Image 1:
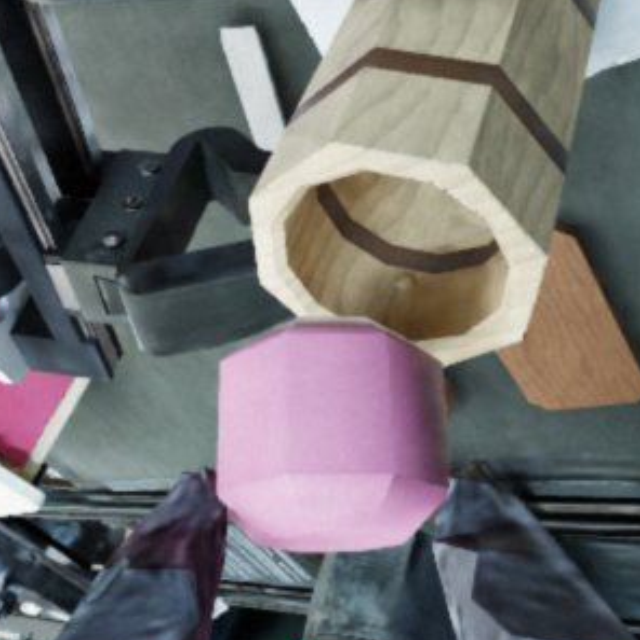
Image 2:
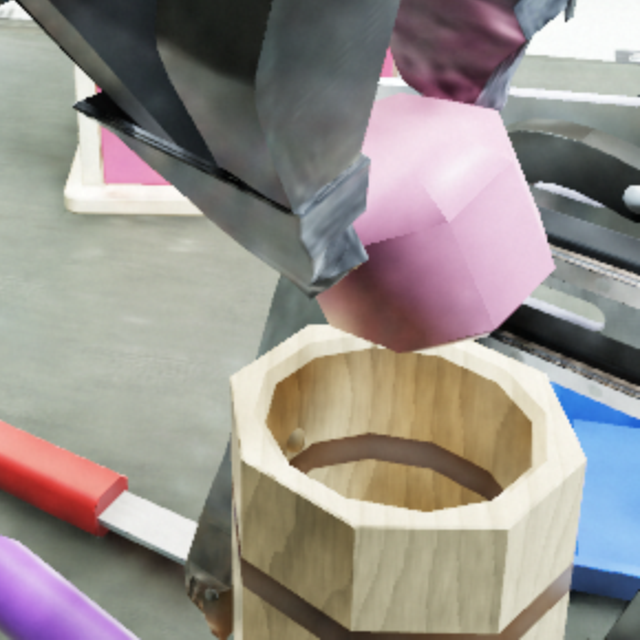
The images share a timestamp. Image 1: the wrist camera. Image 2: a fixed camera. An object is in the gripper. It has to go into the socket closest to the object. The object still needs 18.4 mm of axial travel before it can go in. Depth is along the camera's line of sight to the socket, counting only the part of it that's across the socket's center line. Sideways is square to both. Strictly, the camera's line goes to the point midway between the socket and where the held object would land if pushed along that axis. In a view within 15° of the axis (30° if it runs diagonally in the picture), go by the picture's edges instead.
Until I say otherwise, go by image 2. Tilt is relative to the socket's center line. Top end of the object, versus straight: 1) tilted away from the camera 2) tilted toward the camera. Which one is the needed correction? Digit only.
1

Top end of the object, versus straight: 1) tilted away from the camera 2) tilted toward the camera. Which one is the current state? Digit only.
2

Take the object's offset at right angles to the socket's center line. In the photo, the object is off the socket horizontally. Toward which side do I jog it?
The left side

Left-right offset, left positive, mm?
-5 mm

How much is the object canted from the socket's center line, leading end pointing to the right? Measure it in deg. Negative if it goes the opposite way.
20.9

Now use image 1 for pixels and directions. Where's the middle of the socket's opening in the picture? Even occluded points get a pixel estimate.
(390, 271)

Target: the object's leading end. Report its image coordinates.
(328, 347)

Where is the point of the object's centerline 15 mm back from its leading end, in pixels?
(331, 458)

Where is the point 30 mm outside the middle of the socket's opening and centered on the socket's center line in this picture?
(329, 441)

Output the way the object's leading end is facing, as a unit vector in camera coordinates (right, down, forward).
[-0.02, -0.93, 0.36]

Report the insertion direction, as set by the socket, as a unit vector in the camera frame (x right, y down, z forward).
[0.30, -0.79, 0.53]

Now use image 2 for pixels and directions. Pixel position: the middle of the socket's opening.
(398, 415)

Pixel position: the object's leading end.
(445, 297)

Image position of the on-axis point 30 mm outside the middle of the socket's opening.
(407, 218)

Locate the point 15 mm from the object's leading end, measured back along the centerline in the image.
(404, 205)

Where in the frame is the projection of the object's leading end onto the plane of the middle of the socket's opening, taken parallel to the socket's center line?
(438, 415)

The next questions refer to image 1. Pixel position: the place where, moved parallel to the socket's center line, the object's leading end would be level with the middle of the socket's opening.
(366, 248)

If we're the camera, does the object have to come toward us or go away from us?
away from us

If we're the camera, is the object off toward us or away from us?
toward us

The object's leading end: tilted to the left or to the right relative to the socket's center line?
Left

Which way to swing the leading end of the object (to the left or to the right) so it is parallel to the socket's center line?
Right
